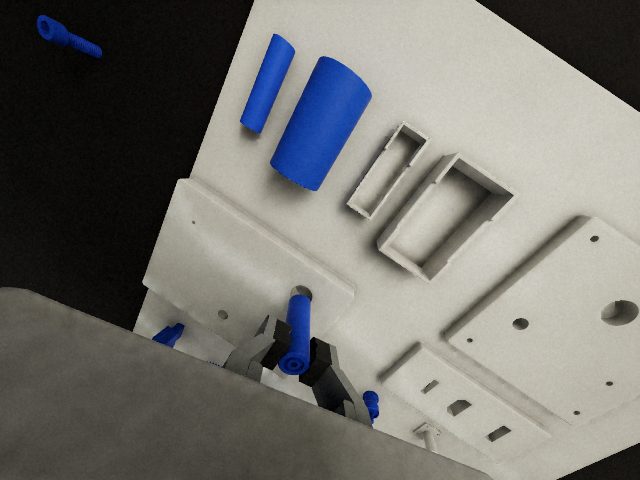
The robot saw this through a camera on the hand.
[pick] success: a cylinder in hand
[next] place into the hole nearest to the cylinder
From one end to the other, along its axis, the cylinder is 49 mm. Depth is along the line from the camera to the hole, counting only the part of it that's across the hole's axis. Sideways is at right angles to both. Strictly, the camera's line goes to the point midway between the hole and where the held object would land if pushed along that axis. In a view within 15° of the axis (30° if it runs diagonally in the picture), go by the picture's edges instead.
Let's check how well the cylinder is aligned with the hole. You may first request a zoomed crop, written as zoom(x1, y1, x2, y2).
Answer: zoom(230, 270, 340, 380)
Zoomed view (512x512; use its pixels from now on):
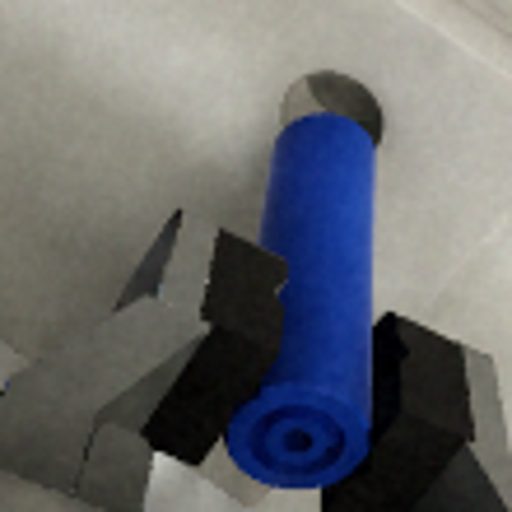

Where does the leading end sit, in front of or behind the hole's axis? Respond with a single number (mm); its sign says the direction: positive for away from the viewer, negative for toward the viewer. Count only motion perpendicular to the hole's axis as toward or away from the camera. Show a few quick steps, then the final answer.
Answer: Leading end at (324, 155), hole at (331, 119)
Gap along the axis ≈ 4.8 mm
Pushed straight in, it lands at (332, 138)
Its miss has a component of 15.7 px away from the viewer
Scale that way ≈ 5.32 px/mm
Offset = 15.7 / 5.32 = 3.0 mm
Answer: 3.0

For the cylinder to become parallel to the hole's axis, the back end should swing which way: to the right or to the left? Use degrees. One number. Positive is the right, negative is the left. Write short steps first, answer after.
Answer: Leading end at (324, 155)
30 mm back along its center line: (309, 304)
If it were straight, that would be at (258, 287)
The difference has a component of 54.0 px to the right
At about 7.9 px/mm, that's 54.0 / 7.9 = 6.8 mm
Its back end leans asin(6.8 / 30) = 13° that way, so its leading end points to the left
Answer: -13

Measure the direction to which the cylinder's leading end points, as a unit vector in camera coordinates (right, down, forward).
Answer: [-0.03, -0.36, 0.93]

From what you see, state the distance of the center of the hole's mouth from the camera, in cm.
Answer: 16.4 cm

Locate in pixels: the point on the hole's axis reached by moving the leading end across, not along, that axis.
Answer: (322, 136)
